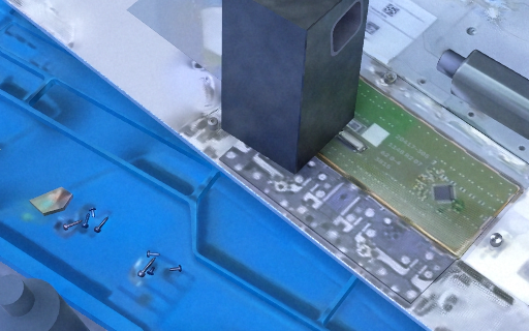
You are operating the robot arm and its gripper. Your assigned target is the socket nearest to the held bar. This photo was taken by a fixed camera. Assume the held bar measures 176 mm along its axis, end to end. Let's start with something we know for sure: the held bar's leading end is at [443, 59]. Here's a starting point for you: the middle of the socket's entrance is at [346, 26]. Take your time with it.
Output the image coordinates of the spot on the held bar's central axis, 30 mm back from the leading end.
[507, 97]
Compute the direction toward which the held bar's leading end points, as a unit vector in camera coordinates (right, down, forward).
[-0.77, -0.52, 0.37]
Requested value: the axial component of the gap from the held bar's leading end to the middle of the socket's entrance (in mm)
40 mm
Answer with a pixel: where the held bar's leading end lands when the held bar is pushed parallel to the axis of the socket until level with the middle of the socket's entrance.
[361, 14]
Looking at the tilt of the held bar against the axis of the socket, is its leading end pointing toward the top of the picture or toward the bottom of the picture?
up
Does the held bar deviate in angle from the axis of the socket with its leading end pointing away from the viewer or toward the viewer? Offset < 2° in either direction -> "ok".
ok
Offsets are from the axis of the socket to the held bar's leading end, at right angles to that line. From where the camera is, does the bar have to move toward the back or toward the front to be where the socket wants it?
front
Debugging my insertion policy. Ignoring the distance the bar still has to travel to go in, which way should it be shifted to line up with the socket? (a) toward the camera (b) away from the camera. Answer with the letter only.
a
